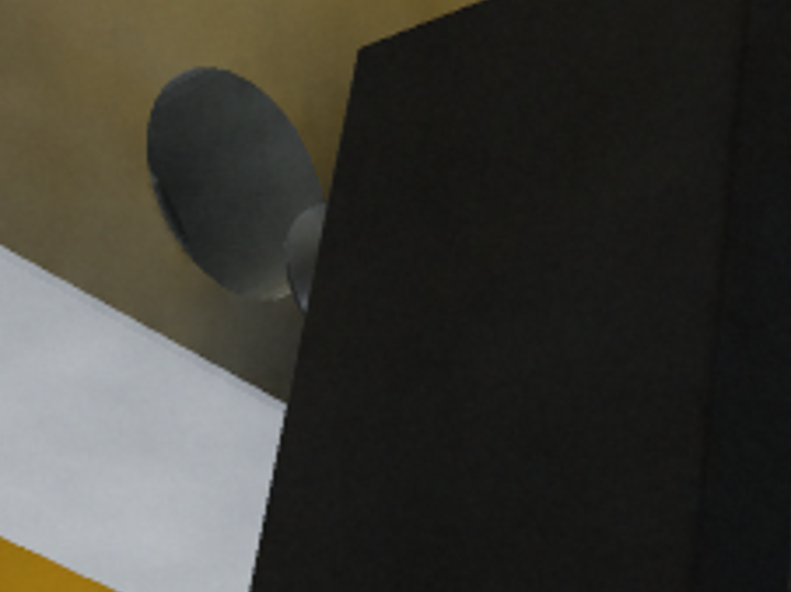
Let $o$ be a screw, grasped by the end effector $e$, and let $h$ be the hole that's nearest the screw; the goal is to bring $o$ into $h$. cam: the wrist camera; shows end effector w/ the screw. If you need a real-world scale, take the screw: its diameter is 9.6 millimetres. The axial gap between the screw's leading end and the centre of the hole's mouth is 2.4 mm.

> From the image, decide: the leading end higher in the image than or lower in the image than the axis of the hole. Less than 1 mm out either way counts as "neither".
Lower
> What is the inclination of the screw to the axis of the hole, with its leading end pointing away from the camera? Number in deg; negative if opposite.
-4
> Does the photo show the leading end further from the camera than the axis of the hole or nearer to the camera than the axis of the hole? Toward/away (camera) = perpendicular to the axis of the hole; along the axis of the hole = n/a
Further
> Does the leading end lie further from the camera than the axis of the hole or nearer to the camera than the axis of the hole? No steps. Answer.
Further
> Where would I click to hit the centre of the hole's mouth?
(238, 182)
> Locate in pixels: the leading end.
(330, 283)
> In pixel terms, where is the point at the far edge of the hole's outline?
(308, 152)
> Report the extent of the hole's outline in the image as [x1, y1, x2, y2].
[146, 67, 324, 299]
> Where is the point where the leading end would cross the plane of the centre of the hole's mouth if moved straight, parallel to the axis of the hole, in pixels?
(303, 294)
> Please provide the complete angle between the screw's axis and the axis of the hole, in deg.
4 deg
